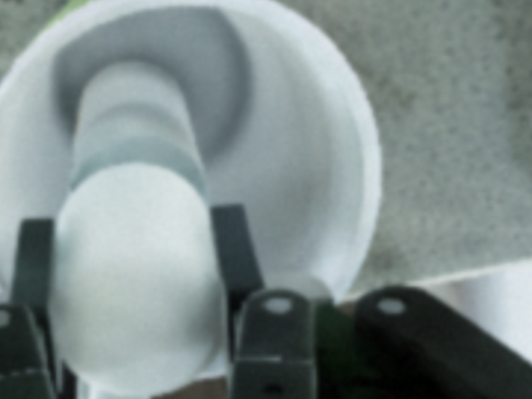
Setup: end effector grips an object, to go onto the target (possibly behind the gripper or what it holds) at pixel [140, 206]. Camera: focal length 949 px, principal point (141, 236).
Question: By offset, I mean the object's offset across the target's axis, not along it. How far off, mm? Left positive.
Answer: 2 mm
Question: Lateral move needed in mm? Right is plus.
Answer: 2 mm
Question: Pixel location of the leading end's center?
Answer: (133, 233)
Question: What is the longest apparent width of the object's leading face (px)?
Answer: 152 px
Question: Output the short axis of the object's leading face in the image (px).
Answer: 135 px
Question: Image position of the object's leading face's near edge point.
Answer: (127, 162)
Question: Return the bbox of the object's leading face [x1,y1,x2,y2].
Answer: [57, 163, 209, 298]
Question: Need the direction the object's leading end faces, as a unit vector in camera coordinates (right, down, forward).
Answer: [-0.04, -0.45, 0.89]
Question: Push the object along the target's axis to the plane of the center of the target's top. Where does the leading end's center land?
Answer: (131, 205)
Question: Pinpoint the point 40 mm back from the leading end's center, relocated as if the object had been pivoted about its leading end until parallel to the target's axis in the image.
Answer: (139, 317)
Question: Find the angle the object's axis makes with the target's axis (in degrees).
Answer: 3 degrees
